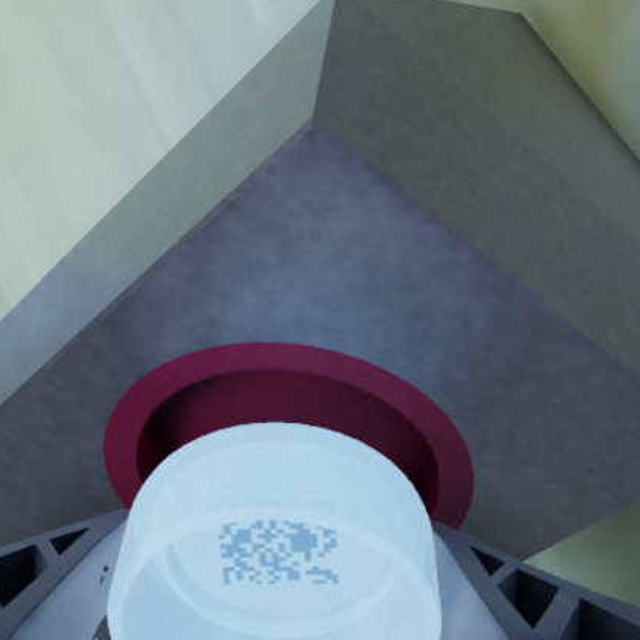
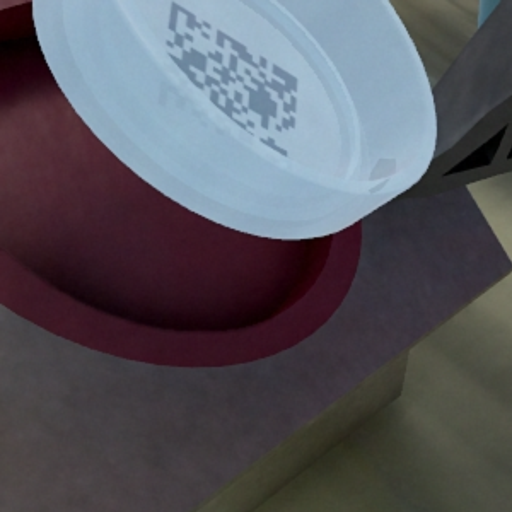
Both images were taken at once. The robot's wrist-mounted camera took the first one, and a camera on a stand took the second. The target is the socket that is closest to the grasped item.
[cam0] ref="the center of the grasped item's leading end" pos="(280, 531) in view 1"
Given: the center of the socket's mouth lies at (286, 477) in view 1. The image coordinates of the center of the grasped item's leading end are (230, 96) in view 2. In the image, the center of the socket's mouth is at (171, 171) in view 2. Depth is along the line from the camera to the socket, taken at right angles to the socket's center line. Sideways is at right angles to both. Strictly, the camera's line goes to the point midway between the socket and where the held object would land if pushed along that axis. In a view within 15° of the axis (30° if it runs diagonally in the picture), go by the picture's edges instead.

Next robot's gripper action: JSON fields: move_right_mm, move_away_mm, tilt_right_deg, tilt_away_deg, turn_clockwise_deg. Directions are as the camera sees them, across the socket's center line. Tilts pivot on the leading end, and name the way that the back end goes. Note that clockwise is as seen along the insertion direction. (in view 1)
{"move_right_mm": -0.3, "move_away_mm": 4.8, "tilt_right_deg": -3, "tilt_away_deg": 7, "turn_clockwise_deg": 0}
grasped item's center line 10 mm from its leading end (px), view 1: (275, 608)
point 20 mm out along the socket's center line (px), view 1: (262, 632)
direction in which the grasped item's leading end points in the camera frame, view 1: [0.02, -0.48, 0.88]
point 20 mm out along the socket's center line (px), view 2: (252, 90)
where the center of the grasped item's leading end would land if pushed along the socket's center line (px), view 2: (189, 139)
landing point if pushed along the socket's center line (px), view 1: (292, 451)
